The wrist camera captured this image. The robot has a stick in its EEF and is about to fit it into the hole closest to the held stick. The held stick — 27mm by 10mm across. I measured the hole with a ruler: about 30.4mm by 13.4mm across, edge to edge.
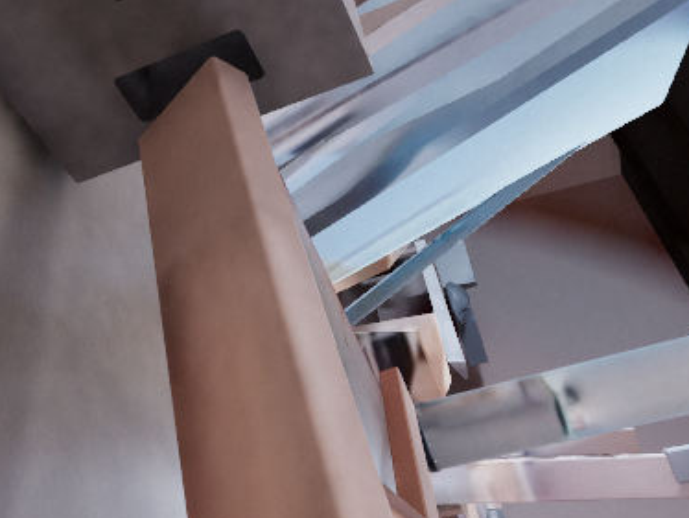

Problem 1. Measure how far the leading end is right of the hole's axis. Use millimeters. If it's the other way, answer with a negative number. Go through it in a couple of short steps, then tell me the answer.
Leading end at (191, 108), hole at (189, 77)
Gap along the axis ≈ 4.3 mm
Pushed straight in, it lands at (192, 96)
Its miss has a component of 4.3 px right
Scale that way ≈ 4.63 px/mm
Offset = 4.3 / 4.63 = 0.9 mm
Answer: 0.9
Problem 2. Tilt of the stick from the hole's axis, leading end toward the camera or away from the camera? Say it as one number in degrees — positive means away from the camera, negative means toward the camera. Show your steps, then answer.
If it were straight, the stick would be seen about 38° from end-on
It's seen about 40° from end-on
Its tail end leans 40 - 38 = 2° away from the camera, so its leading end points toward the camera
Answer: -2
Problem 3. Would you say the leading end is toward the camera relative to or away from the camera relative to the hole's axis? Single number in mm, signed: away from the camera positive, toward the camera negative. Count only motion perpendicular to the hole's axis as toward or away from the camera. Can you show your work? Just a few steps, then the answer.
Leading end at (191, 108), hole at (189, 77)
Gap along the axis ≈ 4.3 mm
Pushed straight in, it lands at (192, 96)
Its miss has a component of 18.7 px away from the camera
Scale that way ≈ 3.72 px/mm
Offset = 18.7 / 3.72 = 5.0 mm
Answer: 5.0
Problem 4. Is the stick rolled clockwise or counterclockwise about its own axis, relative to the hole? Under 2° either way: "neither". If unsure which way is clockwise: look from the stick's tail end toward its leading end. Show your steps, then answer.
Across its leading end, its midline runs from (155, 150) to (230, 65)
Matched to the hole, that would run from (136, 135) to (248, 81)
So it's rolled about 26° counterclockwise
Answer: counterclockwise
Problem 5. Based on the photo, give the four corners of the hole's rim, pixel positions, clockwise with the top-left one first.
(111, 79), (240, 27), (266, 76), (142, 123)
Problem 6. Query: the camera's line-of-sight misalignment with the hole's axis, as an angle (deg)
36°
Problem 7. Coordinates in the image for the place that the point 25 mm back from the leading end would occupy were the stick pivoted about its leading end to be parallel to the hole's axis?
(187, 191)
